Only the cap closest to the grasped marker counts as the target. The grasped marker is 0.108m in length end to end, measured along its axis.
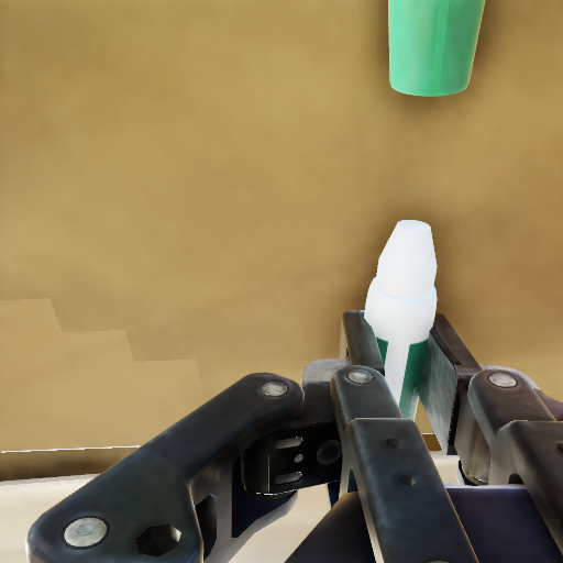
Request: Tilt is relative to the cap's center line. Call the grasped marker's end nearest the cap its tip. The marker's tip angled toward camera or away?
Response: away
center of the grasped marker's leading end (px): [413, 225]
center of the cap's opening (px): [428, 84]
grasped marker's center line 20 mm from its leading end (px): [401, 297]
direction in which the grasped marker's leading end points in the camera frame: [0.06, -0.89, -0.45]
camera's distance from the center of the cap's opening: 13.8 cm
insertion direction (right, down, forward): [-0.05, -0.82, -0.57]
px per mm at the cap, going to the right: 4.9
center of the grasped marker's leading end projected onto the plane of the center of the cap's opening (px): [425, 83]
